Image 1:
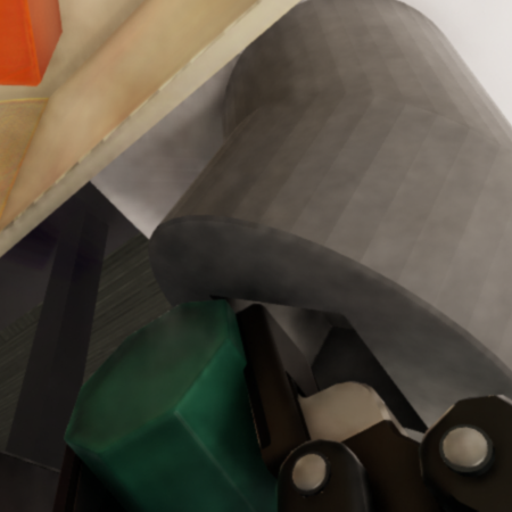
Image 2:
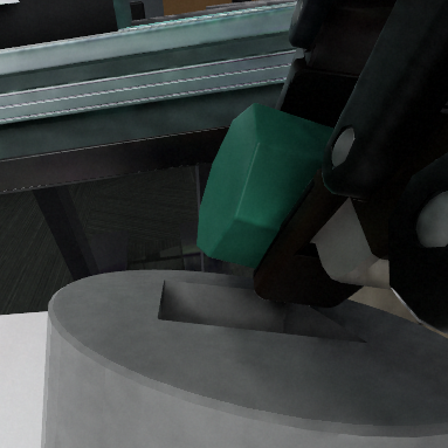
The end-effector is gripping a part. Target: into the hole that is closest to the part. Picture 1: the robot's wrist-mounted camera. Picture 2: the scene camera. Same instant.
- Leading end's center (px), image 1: (253, 367)
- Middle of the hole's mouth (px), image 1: (315, 361)
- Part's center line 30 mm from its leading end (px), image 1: (167, 488)
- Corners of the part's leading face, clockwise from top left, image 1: (178, 300), (229, 297), (331, 438), (272, 425)
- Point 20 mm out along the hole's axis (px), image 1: (272, 443)
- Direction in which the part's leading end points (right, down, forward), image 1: [0.59, -0.56, 0.57]
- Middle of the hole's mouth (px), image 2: (239, 303)
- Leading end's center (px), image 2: (267, 268)
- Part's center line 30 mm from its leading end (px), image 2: (304, 161)
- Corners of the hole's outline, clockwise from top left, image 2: (164, 280), (290, 293), (368, 343), (155, 319)
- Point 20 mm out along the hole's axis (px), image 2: (250, 226)
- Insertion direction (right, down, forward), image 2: [-0.10, 0.99, 0.13]
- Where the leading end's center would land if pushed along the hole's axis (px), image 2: (262, 299)
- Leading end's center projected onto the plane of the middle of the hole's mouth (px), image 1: (272, 334)
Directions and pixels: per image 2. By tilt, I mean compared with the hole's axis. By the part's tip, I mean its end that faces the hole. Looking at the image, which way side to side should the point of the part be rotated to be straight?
Right
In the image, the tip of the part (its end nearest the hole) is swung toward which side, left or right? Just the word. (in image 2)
left
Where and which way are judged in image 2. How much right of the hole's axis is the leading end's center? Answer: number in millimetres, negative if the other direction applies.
5.8
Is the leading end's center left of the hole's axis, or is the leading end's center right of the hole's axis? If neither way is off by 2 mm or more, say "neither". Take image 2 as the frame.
Right
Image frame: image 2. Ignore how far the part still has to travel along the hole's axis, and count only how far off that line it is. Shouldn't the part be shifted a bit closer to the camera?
Yes
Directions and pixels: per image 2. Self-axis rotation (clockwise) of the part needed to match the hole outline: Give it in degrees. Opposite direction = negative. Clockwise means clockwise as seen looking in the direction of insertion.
7.0
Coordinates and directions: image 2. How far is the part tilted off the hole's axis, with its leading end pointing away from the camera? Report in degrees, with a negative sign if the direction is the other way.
0.5
